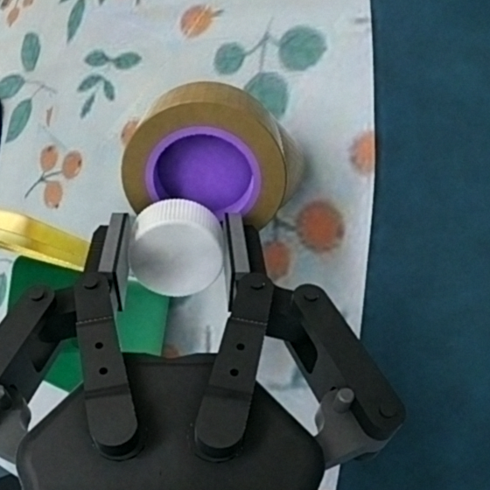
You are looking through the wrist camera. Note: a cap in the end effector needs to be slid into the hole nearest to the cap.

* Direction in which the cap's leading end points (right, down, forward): [0.00, -0.53, 0.85]
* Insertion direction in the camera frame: [0.10, -0.51, 0.85]
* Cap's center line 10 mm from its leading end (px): (176, 252)
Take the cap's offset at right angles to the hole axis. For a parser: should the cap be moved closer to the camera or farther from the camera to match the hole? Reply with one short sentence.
It should be moved closer to the camera.
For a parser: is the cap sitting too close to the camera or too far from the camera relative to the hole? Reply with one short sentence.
It is too far from the camera.
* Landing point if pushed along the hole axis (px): (177, 235)
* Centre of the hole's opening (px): (202, 181)
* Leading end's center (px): (177, 238)
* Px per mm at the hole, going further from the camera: 2.1
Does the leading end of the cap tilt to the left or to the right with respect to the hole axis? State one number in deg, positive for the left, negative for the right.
6
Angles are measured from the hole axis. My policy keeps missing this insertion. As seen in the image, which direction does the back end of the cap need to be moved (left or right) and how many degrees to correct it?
Left, 6 degrees
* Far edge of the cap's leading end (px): (170, 273)
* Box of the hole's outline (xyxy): [153, 133, 253, 223]
